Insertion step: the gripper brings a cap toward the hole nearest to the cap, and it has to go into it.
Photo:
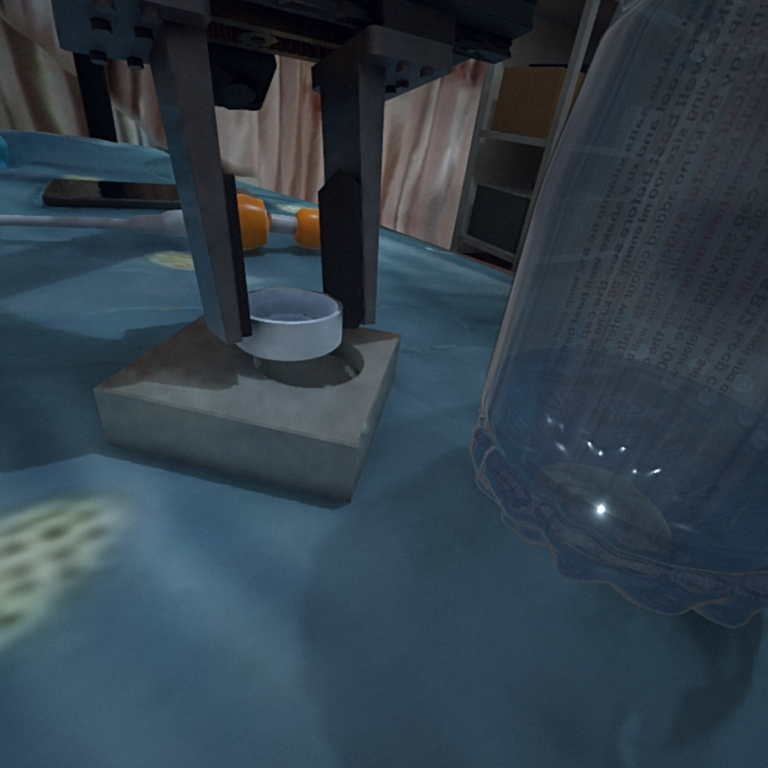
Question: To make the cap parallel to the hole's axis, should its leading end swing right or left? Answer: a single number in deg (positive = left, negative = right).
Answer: 1
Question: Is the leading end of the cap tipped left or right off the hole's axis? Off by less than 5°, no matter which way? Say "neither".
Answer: neither
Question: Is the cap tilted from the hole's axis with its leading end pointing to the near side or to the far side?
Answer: near side
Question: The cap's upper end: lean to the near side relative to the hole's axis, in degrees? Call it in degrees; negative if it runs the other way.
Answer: -3
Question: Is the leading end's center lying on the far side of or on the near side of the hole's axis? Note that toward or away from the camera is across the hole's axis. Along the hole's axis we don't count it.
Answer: far side
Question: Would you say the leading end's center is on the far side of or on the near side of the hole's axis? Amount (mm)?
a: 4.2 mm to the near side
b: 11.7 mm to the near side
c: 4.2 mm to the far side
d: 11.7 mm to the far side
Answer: c
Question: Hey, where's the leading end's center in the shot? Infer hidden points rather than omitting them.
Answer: (288, 339)
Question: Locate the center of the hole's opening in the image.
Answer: (310, 358)
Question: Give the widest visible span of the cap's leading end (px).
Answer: 107 px
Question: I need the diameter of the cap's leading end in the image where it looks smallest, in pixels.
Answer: 42 px
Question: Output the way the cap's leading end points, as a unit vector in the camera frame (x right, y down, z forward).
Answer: [-0.09, 0.88, 0.47]
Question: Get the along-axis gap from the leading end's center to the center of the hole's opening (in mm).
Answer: 4.6 mm
